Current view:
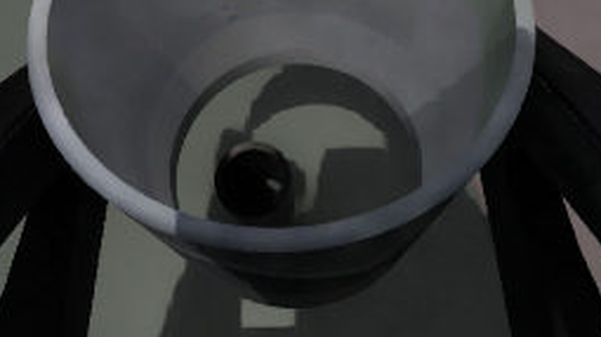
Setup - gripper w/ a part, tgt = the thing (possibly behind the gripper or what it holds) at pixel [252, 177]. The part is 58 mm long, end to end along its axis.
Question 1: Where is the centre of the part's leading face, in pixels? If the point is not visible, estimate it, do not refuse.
(297, 168)
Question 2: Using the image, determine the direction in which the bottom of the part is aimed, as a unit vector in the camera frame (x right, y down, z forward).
[0.00, 0.47, 0.88]
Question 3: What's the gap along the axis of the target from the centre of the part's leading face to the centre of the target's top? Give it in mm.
Hard to tell when looking along the axis: about 11 to 24 mm. A look from the side would help.
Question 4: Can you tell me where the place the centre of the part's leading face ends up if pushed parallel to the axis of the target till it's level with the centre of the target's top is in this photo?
(298, 180)
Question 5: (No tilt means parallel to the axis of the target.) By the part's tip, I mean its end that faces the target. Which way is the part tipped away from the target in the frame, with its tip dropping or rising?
dropping
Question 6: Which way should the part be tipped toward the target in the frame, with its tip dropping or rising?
rising
